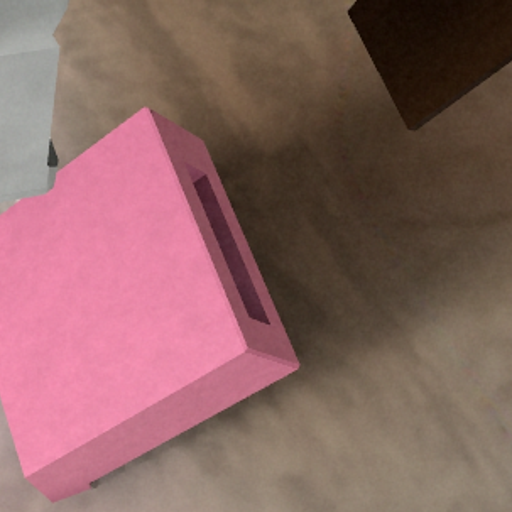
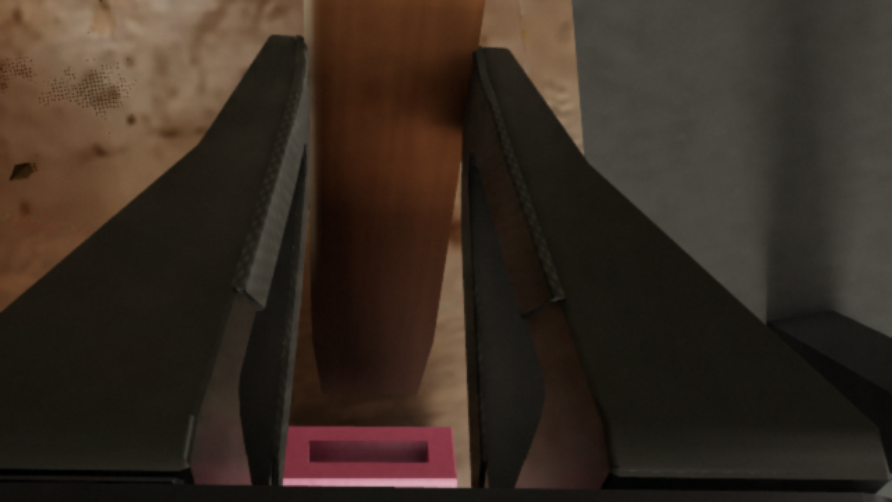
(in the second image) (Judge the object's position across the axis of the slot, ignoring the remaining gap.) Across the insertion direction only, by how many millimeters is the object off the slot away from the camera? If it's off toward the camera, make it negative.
-15.5 mm
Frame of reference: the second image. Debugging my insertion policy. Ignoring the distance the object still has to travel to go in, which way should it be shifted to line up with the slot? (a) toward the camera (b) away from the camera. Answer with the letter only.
b
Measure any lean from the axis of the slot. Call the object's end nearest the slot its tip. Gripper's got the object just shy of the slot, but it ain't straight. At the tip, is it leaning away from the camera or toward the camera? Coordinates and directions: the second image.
Away
